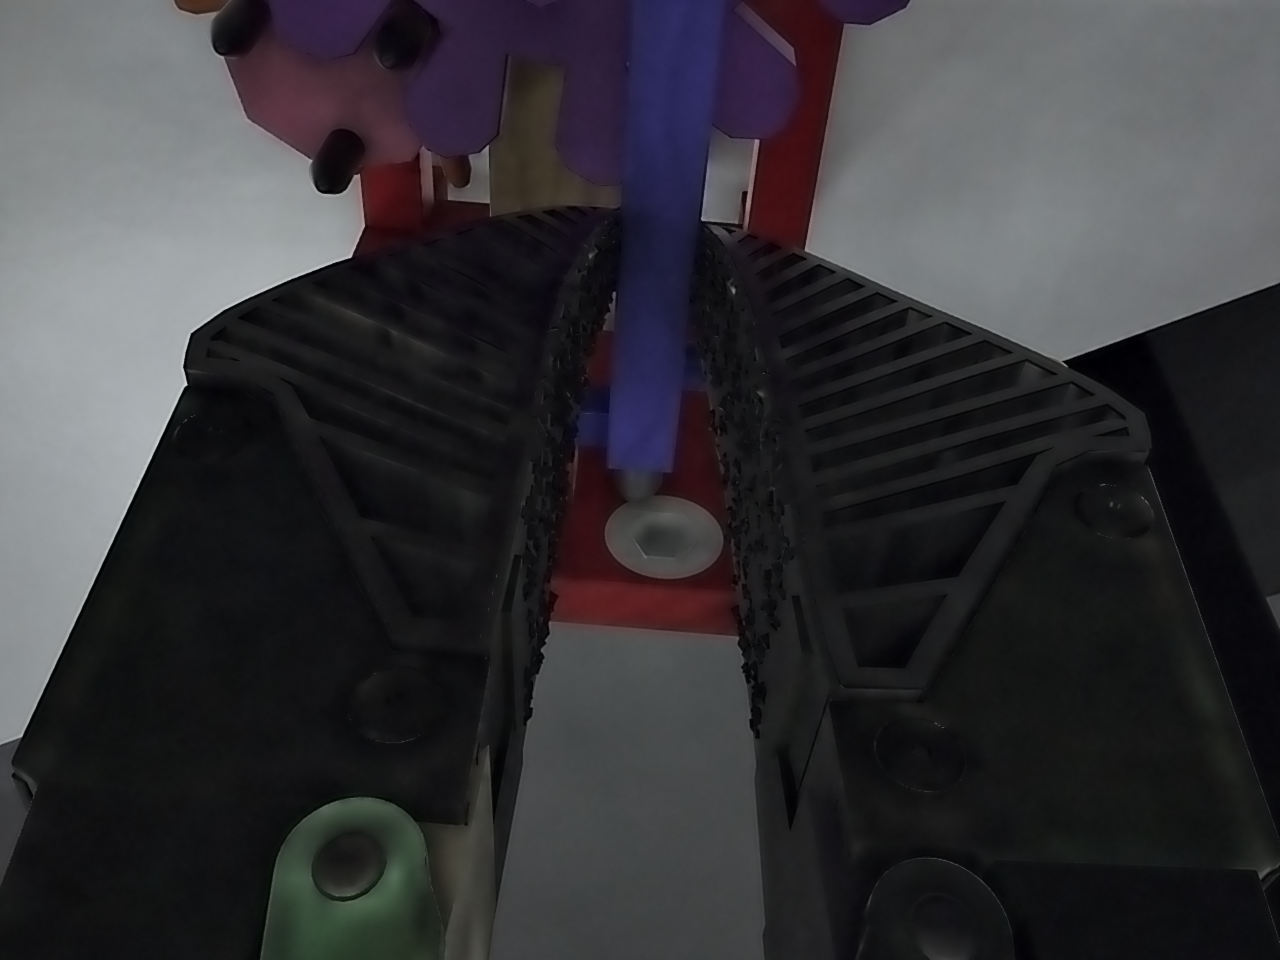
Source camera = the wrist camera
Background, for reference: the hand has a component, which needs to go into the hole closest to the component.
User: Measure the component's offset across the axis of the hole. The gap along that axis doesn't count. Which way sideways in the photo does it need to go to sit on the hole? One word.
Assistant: right
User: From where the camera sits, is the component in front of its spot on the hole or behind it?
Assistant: behind
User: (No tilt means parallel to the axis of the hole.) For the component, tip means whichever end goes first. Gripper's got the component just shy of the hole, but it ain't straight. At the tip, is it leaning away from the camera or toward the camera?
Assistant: Away
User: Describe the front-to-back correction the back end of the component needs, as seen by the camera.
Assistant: Leaning away from the camera
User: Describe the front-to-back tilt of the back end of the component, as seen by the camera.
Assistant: Leaning toward the camera
